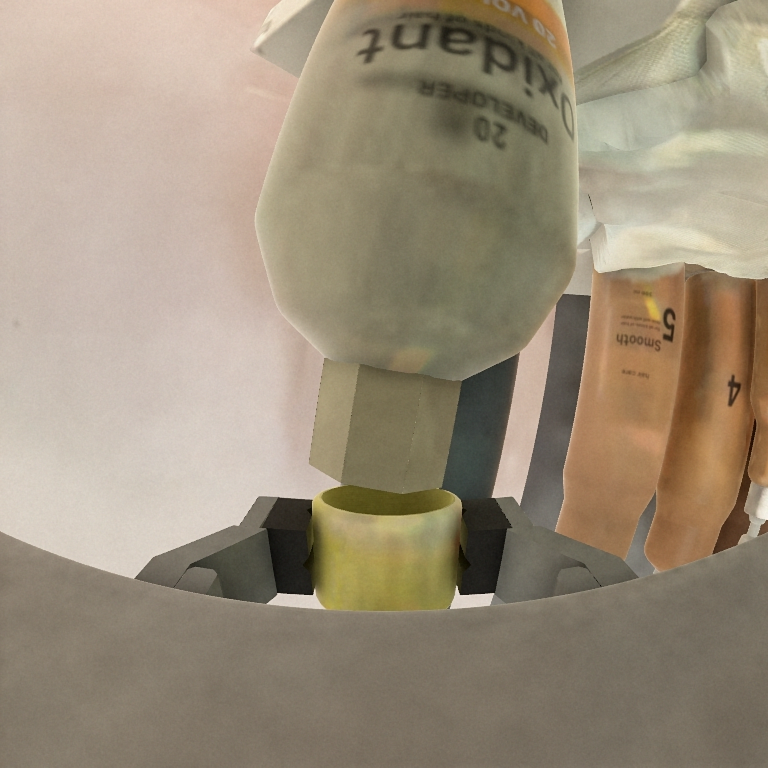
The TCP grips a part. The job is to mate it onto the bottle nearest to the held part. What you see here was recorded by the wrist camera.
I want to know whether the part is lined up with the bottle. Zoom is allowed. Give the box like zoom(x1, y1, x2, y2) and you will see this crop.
zoom(270, 360, 540, 630)
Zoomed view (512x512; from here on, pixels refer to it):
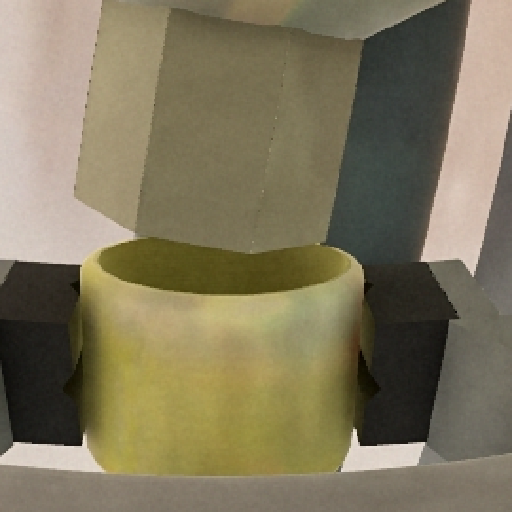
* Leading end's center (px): (222, 258)
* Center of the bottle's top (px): (202, 207)
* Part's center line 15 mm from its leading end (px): (220, 373)
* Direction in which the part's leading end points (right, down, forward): [0.01, -1.00, 0.05]
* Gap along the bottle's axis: 7.5 mm
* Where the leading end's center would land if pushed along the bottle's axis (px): (232, 199)

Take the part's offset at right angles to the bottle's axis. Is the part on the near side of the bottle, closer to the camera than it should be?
No

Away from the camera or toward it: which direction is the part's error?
Away from the camera.

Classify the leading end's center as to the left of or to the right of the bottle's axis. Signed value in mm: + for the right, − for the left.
3.2

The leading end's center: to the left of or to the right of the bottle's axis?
Right

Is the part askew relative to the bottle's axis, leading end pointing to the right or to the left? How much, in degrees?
9° left

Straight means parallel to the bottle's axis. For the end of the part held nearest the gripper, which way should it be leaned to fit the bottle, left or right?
left

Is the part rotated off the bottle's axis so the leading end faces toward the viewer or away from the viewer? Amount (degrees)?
5° away

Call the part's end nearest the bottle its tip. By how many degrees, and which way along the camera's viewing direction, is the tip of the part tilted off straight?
5° away from the camera
